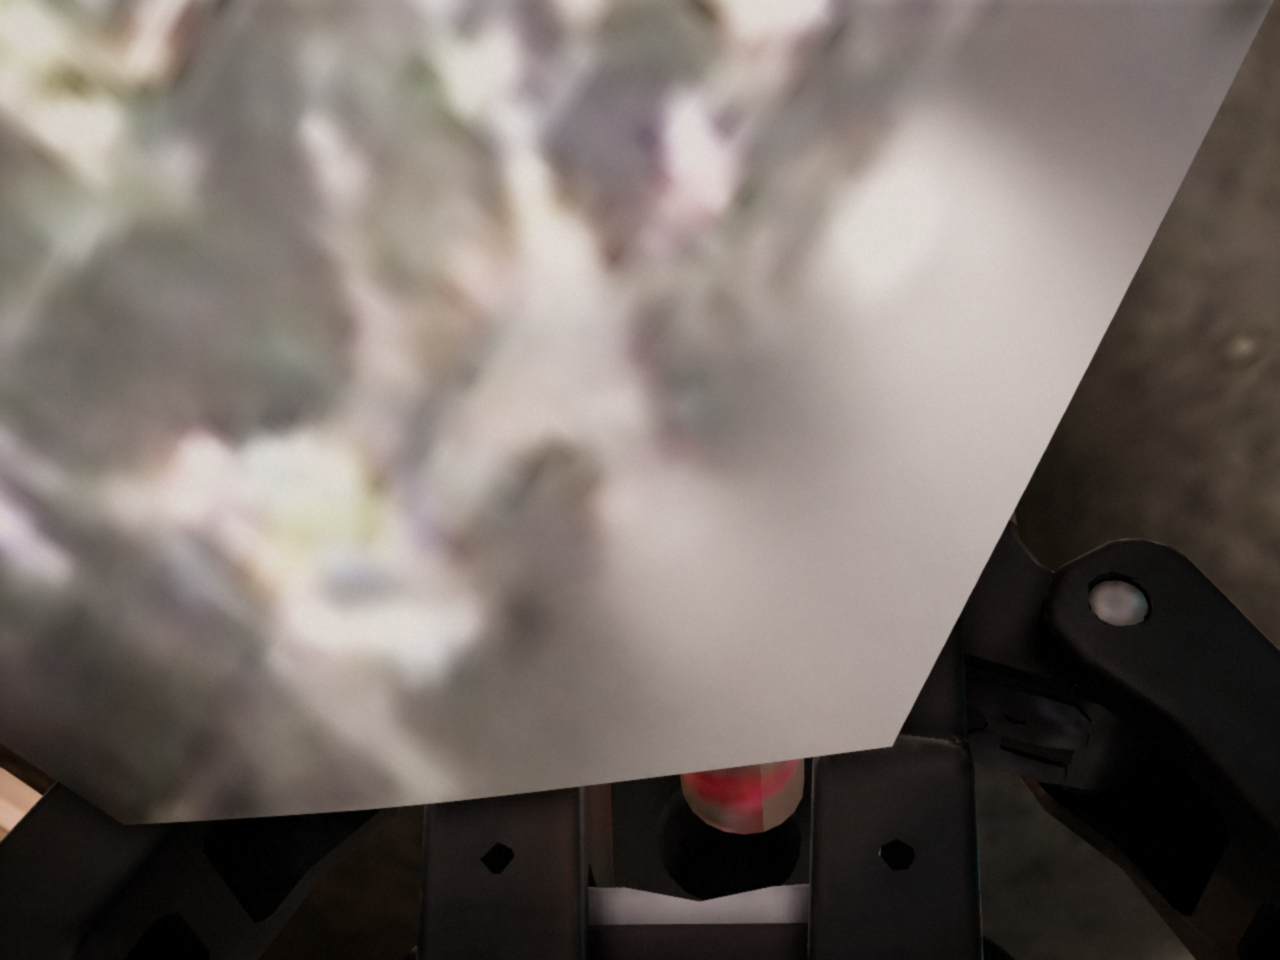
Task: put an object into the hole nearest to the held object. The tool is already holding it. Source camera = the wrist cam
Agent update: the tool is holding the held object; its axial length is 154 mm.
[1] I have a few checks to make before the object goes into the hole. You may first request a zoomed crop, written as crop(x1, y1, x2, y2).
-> crop(600, 630, 930, 960)
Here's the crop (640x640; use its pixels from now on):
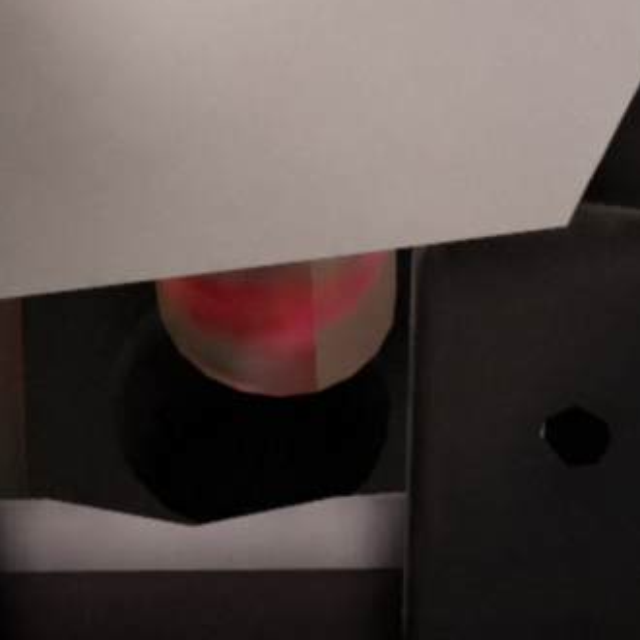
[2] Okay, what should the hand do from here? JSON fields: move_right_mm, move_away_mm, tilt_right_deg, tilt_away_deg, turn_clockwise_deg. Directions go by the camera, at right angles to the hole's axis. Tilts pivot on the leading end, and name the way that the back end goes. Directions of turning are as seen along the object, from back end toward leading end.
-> {"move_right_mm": -3.5, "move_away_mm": -7.2, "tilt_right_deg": -1, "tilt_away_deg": -7, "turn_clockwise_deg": 0}
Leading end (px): (276, 292)
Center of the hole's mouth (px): (248, 401)
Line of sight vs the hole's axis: 22°
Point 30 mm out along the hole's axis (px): (222, 243)
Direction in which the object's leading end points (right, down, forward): [0.10, 0.67, 0.74]
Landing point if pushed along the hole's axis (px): (278, 311)
